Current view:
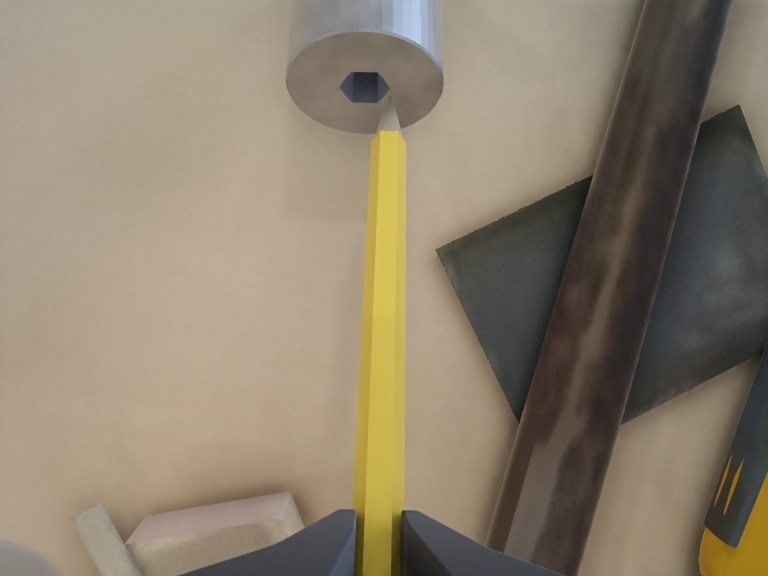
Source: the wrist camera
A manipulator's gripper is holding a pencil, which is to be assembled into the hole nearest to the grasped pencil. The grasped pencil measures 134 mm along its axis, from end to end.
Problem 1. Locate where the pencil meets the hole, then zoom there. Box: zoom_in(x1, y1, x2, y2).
zoom_in(300, 20, 500, 220)
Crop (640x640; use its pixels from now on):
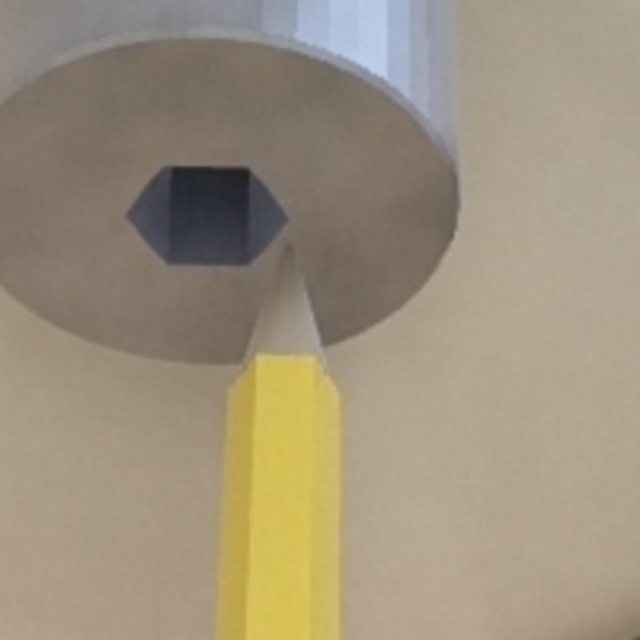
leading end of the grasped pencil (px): x=288, y=247
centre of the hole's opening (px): x=207, y=217
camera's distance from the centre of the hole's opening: 17.3 cm
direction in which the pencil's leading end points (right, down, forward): [0.02, -0.79, 0.61]
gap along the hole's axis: 2.8 mm
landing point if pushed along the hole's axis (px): x=288, y=216

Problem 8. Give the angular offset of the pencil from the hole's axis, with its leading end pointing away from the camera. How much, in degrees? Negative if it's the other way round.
14

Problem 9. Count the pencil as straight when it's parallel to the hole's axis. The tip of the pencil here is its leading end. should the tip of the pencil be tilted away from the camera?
no

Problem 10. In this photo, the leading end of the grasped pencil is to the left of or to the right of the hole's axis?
right

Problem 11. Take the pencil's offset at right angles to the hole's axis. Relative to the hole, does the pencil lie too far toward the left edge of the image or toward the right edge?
It lies too far toward the right edge.

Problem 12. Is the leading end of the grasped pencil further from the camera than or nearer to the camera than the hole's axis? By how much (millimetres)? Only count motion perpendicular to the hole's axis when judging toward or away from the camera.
0.3 mm nearer

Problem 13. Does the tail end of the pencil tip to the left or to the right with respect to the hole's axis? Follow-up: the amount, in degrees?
1 degree left
